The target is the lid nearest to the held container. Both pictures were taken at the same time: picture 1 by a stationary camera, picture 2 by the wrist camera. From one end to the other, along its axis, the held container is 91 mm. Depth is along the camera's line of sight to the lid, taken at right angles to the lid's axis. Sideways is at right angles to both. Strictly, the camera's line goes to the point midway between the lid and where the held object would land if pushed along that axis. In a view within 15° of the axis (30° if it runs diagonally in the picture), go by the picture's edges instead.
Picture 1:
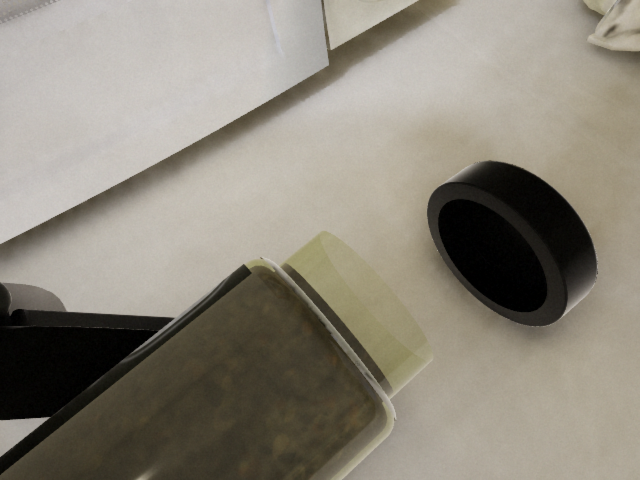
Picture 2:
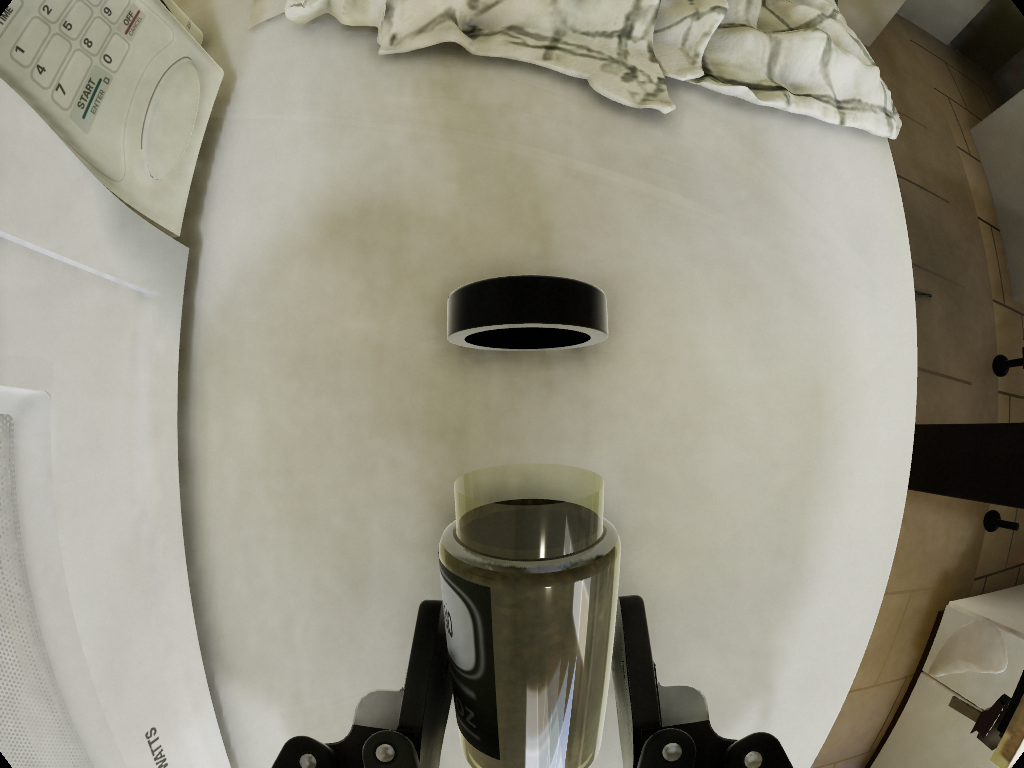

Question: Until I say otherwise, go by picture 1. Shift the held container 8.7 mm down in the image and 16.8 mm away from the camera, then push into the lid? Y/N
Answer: No. Tilt the held container's back end 4 degrees up in the image and 6 degrees toward the camera, pivoting on its leading end. Then make that move, and push it straight in.
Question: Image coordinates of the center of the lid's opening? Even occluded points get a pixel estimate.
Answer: (487, 256)
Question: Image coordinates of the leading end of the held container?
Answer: (372, 295)
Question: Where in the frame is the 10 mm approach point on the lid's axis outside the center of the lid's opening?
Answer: (459, 278)
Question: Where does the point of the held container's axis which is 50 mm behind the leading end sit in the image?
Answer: (176, 464)
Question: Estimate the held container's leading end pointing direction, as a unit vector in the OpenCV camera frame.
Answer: [0.77, -0.62, 0.17]
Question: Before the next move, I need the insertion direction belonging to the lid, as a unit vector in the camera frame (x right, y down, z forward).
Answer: [0.80, -0.54, 0.26]
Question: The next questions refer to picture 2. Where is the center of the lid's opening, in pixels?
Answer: (527, 339)
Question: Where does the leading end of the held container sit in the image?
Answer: (529, 481)
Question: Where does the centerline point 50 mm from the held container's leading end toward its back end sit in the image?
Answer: (530, 653)
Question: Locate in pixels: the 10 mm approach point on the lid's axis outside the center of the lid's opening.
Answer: (528, 375)
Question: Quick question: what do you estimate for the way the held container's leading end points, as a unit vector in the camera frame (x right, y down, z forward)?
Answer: [-0.02, -1.00, -0.05]
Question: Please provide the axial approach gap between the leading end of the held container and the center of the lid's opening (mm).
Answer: 36.0 mm
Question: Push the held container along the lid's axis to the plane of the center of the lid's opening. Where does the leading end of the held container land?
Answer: (527, 326)
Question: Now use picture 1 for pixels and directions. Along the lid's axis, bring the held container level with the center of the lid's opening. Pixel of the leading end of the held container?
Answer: (493, 205)
